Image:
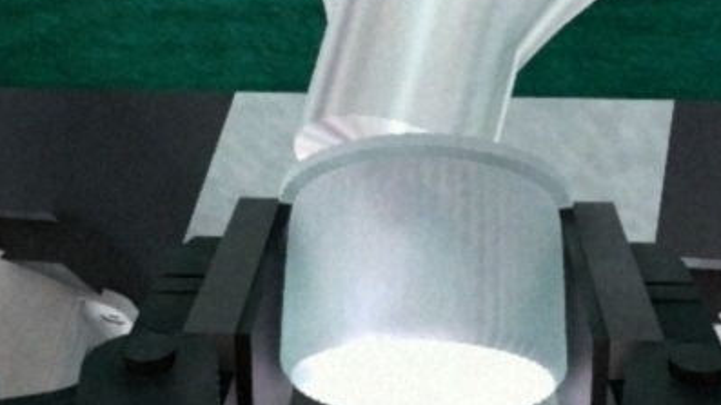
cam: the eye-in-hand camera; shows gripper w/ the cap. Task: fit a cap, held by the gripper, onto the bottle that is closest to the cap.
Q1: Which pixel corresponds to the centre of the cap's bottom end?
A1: [425, 199]
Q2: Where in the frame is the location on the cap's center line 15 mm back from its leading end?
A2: [423, 321]
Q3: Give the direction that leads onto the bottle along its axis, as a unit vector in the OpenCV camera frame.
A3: [0.24, -0.82, 0.52]
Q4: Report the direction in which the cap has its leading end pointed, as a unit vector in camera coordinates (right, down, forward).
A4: [0.04, -0.85, 0.53]
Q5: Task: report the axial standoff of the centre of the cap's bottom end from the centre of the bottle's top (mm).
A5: 8.4
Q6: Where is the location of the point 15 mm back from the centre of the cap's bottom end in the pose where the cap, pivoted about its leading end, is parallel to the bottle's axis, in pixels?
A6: [396, 317]
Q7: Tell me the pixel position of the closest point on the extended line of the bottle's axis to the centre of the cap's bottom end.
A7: [374, 227]
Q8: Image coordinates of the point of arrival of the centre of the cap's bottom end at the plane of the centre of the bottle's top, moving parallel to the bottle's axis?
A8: [440, 138]
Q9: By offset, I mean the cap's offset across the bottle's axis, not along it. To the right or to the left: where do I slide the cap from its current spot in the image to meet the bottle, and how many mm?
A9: To the left, 5.2 mm
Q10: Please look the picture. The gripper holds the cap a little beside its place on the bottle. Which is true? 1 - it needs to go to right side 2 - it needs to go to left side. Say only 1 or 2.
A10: 2
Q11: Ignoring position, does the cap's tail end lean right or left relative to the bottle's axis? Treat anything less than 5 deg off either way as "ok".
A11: Right
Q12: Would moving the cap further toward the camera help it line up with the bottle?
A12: No
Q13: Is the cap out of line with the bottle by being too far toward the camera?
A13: Yes
